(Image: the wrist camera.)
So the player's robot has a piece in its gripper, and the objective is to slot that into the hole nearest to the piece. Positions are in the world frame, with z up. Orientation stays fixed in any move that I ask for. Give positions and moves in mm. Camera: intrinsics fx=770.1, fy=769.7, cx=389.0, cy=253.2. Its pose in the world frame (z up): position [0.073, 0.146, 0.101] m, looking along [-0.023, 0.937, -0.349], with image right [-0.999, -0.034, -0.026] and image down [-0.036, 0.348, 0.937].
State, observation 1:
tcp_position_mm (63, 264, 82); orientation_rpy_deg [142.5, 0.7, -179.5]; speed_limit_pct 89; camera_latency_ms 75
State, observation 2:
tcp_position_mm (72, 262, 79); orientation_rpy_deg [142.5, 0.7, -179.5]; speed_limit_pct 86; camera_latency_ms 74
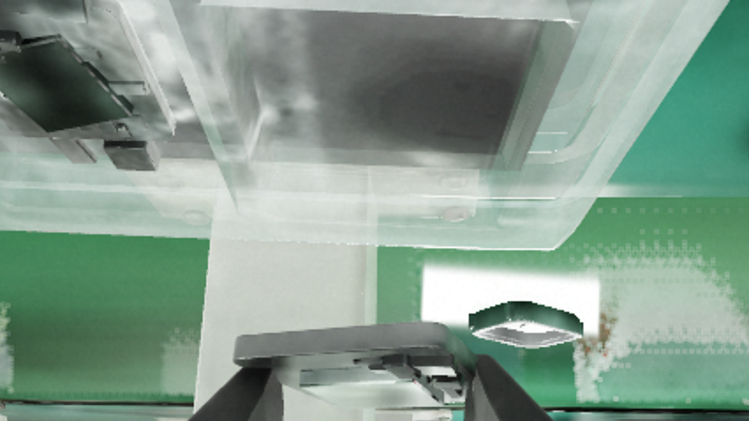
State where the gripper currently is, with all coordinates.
(72, 262, 79)

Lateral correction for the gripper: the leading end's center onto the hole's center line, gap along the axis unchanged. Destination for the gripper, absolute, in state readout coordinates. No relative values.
(72, 259, 79)

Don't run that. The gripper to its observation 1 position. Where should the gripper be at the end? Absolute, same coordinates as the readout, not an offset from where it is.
(63, 264, 82)
